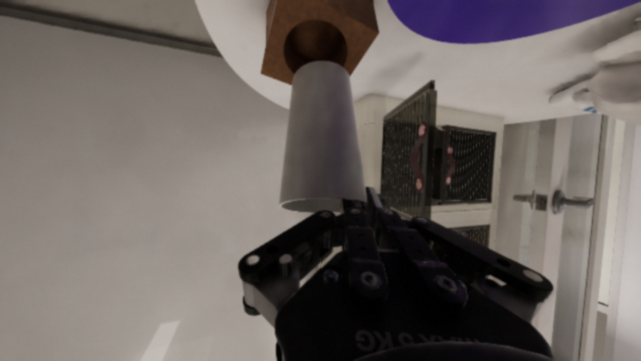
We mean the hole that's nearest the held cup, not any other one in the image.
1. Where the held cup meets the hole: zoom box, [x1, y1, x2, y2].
[200, 0, 510, 310]
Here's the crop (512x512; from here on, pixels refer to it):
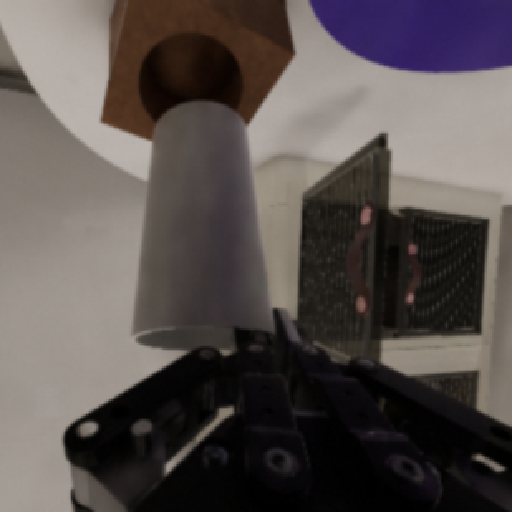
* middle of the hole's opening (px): (190, 91)
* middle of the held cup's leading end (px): (200, 140)
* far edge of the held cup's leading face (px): (199, 170)
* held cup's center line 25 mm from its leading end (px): (201, 178)
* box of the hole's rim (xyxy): [138, 32, 242, 135]
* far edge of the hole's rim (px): (190, 136)
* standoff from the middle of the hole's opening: 24.6 mm
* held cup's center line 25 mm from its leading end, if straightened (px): (200, 173)
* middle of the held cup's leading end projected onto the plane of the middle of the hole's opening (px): (200, 110)
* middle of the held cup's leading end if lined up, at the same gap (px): (190, 121)
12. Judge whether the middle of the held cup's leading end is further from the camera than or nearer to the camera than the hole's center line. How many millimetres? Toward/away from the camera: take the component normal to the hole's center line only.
11.4 mm further
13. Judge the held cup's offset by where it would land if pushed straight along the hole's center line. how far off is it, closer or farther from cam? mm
farther, 11.4 mm
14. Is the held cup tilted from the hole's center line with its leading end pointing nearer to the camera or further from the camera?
nearer
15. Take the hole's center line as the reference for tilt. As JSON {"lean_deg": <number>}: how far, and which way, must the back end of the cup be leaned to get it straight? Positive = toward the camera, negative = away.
{"lean_deg": 9}
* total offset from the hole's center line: 12.7 mm
